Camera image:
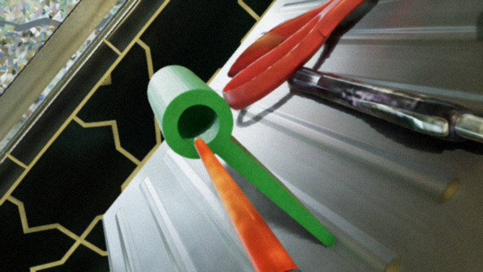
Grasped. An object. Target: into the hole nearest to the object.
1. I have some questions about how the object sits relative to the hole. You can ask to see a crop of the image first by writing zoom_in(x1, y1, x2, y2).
zoom_in(140, 90, 270, 220)
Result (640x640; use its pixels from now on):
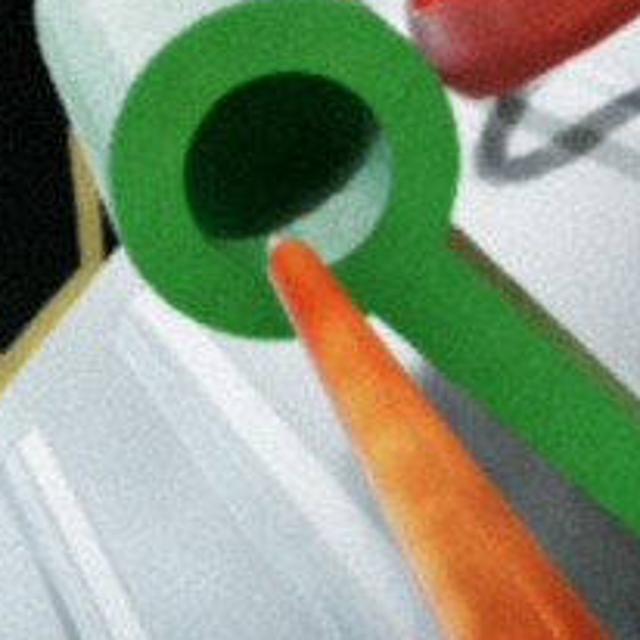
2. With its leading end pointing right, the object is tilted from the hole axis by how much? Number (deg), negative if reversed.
-11
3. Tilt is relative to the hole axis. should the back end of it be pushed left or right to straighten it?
left
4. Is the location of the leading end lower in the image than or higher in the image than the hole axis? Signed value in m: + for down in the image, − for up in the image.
0.0028
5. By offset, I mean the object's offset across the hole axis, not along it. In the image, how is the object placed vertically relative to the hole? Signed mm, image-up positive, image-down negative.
-2.8 mm
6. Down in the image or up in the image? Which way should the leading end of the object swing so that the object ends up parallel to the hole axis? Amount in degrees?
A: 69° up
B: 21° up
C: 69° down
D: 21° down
D
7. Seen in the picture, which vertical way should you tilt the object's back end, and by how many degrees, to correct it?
Up, 21°
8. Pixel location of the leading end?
(270, 230)
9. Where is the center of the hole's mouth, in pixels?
(289, 174)
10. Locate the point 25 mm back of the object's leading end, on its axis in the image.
(460, 537)
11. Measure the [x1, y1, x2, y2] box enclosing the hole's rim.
[184, 72, 392, 274]
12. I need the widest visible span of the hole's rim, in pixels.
211 px
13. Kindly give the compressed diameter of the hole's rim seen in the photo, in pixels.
199 px
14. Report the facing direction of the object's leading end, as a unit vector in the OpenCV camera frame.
[-0.44, -0.59, 0.68]
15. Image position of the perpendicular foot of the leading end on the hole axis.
(294, 180)
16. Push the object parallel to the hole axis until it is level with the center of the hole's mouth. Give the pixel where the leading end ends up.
(266, 223)
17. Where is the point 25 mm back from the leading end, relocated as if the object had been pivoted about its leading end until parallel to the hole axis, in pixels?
(370, 386)
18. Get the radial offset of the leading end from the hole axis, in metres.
0.0031 m
